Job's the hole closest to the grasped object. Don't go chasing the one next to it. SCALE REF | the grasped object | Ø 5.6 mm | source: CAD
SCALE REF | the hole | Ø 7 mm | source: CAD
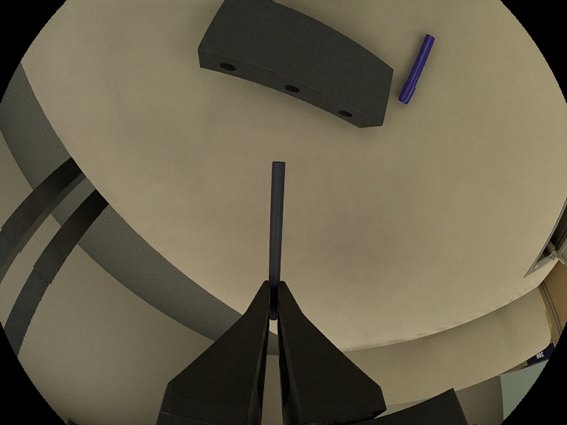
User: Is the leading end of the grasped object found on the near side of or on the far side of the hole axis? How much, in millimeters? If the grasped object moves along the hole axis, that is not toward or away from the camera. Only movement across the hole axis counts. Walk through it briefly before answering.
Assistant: Leading end at (278, 161), hole at (291, 88)
Gap along the axis ≈ 32.6 mm
Pushed straight in, it lands at (300, 91)
Its miss has a component of 0.0 px to the far side
Scale that way ≈ 0.86 px/mm
Offset = 0.0 / 0.86 = 0.0 mm
Answer: 0.0 mm
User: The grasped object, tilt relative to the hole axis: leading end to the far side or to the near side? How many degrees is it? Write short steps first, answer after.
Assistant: If it were straight, the grasped object would be seen about 87° from end-on
It's seen about 91° from end-on
Its back end leans 91 - 87 = 4° to the far side, so its leading end points to the near side
Answer: near side, 4°
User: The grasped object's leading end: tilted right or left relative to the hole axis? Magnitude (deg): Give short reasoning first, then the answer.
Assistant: Leading end at (278, 161)
50 mm back along its center line: (274, 269)
If it were straight, that would be at (248, 268)
The difference has a component of 25.6 px right
At about 2.11 px/mm, that's 25.6 / 2.11 = 12.1 mm
Its back end leans asin(12.1 / 50) = 14° that way, so its leading end points left
Answer: left, 14°
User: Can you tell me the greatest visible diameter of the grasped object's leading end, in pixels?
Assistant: 14 px
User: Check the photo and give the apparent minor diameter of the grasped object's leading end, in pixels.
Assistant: 0 px
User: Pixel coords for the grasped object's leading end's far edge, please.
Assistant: (278, 161)
